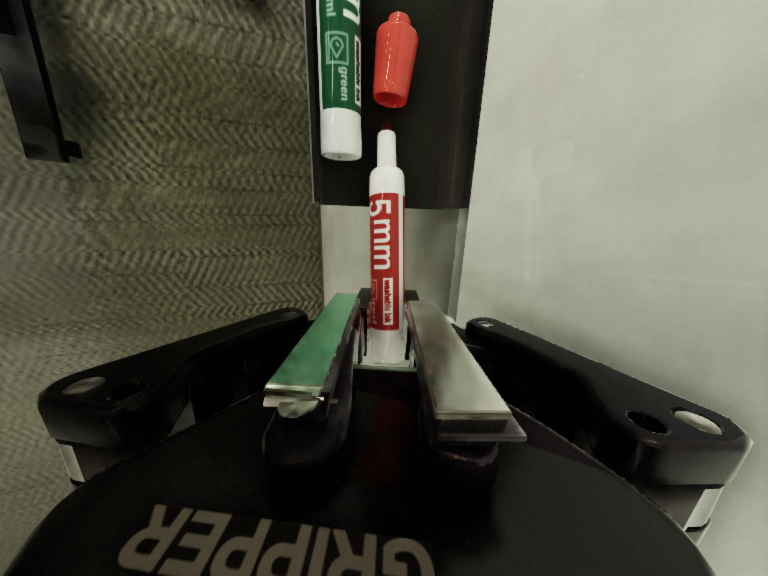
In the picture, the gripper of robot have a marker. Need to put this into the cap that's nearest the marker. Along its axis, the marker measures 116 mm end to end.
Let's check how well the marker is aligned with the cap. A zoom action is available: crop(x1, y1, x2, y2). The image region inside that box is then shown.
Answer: crop(330, 60, 460, 190)
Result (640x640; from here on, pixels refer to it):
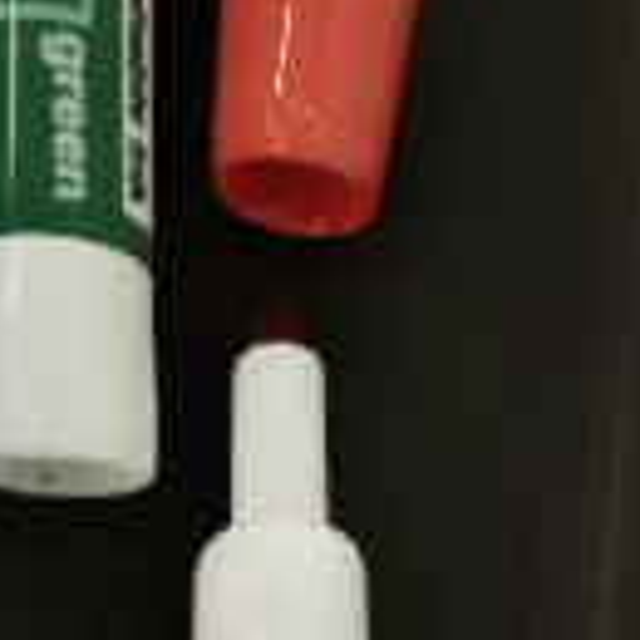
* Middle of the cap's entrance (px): [293, 199]
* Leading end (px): [277, 310]
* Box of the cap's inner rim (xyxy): [221, 160, 366, 234]
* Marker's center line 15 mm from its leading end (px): [279, 470]
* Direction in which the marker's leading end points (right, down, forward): [-0.01, -1.00, -0.09]
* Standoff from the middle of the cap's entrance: 7.5 mm
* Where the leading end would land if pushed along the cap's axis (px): [288, 222]

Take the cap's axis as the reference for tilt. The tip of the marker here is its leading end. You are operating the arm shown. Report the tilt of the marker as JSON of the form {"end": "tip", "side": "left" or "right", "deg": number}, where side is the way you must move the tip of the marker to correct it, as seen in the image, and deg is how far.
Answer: {"end": "tip", "side": "right", "deg": 7.9}

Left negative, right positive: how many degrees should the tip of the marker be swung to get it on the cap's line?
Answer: 7.9°

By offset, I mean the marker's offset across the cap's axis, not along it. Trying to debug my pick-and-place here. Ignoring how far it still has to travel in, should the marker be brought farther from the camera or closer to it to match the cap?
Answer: Closer

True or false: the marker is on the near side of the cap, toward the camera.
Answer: False

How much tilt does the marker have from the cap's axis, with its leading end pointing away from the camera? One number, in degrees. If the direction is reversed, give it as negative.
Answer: 9.7

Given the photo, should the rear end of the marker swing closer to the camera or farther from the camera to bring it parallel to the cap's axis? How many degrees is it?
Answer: 9.7 deg farther
